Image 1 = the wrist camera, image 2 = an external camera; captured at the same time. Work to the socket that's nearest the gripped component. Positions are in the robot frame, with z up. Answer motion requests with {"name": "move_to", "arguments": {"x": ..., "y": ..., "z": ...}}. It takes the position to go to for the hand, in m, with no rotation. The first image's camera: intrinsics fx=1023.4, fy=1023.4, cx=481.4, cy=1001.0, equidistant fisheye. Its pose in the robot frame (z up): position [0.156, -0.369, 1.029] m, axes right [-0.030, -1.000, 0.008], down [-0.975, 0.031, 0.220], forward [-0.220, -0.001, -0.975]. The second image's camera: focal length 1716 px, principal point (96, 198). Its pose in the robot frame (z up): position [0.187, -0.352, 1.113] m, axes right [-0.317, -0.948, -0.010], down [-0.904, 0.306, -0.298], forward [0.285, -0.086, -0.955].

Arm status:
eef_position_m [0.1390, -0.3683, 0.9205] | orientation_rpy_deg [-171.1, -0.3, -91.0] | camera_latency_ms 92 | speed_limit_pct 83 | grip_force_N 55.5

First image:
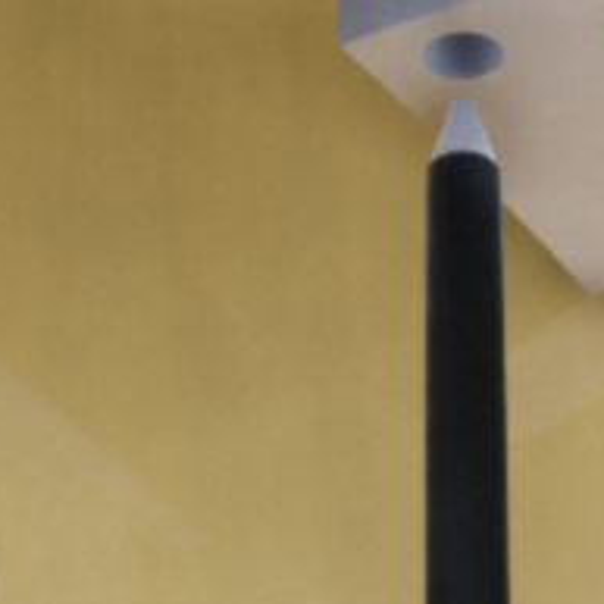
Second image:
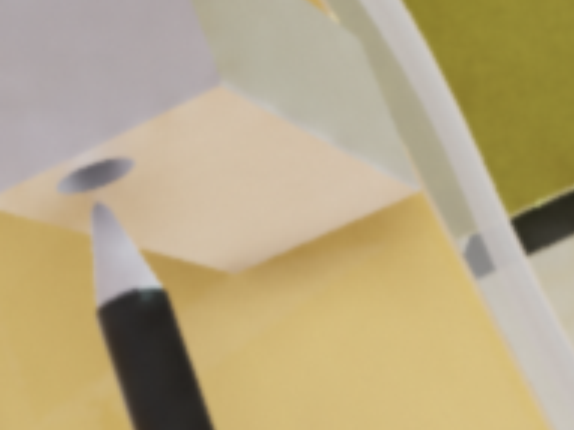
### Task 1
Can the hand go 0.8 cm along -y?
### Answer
{"name": "move_to", "arguments": {"x": 0.1390, "y": -0.3763, "z": 0.9205}}
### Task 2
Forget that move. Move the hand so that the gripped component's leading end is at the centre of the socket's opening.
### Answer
{"name": "move_to", "arguments": {"x": 0.1397, "y": -0.3684, "z": 0.9288}}
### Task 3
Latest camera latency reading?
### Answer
92 ms
